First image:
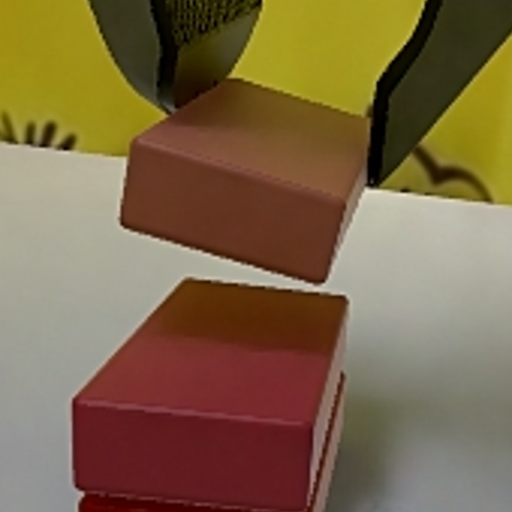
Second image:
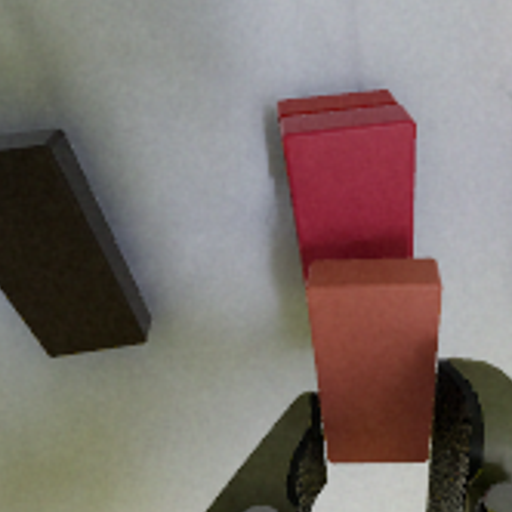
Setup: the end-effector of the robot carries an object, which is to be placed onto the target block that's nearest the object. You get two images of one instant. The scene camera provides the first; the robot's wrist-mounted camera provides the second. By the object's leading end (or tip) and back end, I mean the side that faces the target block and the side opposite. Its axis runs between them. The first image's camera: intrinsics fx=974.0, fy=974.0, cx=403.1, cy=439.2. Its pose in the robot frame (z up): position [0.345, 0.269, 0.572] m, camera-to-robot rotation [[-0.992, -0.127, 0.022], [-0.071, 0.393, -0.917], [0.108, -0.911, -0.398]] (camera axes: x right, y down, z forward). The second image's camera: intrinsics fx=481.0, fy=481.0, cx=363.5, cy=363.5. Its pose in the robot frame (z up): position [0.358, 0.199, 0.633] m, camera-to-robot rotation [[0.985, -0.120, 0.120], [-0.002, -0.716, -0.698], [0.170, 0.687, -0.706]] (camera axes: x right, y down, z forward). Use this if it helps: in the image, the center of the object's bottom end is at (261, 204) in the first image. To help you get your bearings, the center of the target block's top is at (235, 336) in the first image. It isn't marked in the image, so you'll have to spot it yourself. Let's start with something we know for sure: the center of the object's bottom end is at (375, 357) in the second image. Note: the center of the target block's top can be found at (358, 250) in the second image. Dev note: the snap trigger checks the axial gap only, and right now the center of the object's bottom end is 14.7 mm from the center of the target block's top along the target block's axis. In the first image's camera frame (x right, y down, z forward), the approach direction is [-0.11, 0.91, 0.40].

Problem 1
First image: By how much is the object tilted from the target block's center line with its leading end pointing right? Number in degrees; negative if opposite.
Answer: -9.1
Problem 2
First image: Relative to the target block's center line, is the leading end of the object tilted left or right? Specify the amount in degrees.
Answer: left, 9.1°
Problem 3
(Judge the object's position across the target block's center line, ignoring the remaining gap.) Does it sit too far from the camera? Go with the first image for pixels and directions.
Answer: Yes.
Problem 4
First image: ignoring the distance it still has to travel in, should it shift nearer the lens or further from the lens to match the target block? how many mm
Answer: nearer the lens, 24.1 mm
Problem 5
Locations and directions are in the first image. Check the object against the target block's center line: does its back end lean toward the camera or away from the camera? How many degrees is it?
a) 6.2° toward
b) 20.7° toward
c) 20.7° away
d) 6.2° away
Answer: a
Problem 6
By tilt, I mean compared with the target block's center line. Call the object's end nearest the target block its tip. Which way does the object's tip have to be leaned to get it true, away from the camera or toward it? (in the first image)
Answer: Toward
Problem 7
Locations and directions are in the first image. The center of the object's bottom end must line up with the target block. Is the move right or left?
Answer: left
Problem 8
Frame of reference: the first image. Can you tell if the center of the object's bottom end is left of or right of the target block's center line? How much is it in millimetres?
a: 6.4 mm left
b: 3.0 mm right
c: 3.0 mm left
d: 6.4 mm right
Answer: b
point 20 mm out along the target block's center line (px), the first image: (241, 198)
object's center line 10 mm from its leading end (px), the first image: (274, 144)
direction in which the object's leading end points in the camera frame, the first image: [-0.28, 0.84, 0.46]
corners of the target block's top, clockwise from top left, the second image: (279, 134), (419, 118), (413, 331), (315, 346)
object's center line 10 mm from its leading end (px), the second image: (376, 382)
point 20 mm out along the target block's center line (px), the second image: (373, 296)
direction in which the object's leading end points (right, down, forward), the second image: [0.01, -0.64, 0.77]
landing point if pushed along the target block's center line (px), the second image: (366, 323)
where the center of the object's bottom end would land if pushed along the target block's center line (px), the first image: (257, 292)
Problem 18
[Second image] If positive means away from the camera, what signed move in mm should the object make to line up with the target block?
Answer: -24.0 mm
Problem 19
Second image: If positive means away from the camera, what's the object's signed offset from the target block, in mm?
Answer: +24.0 mm
